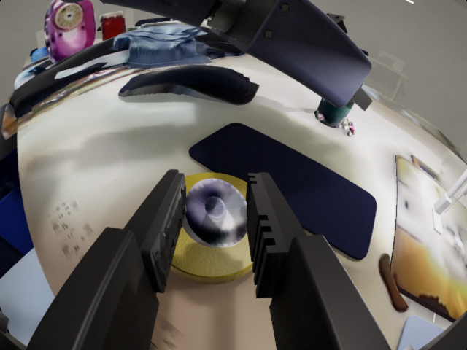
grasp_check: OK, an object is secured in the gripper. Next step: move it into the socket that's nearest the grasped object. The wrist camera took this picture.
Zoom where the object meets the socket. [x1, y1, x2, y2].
[130, 140, 320, 330]
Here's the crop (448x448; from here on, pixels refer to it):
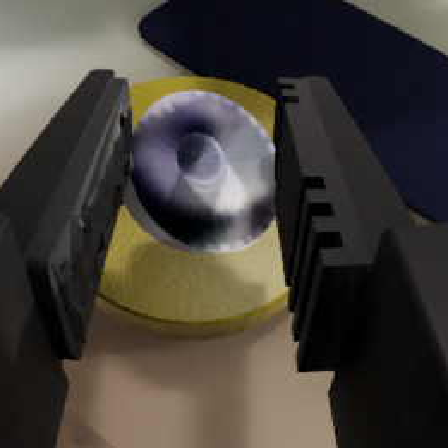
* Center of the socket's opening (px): [191, 179]
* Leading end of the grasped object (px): [209, 180]
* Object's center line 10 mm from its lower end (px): [207, 173]
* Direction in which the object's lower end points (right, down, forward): [-0.05, 0.31, 0.95]
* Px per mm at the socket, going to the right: 4.6
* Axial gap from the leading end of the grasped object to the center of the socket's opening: 23.3 mm
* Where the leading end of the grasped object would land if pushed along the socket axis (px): [204, 241]
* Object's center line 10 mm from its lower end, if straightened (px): [212, 143]
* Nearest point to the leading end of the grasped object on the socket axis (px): [193, 110]
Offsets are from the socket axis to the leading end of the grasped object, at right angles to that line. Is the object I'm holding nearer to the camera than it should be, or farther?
It's nearer than it should be.
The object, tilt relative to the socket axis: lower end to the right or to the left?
Right
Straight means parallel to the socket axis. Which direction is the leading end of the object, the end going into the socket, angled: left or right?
right
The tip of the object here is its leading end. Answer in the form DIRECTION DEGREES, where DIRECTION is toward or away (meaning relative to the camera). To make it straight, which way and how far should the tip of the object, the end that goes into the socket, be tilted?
toward 27
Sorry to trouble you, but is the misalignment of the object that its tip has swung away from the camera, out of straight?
Yes
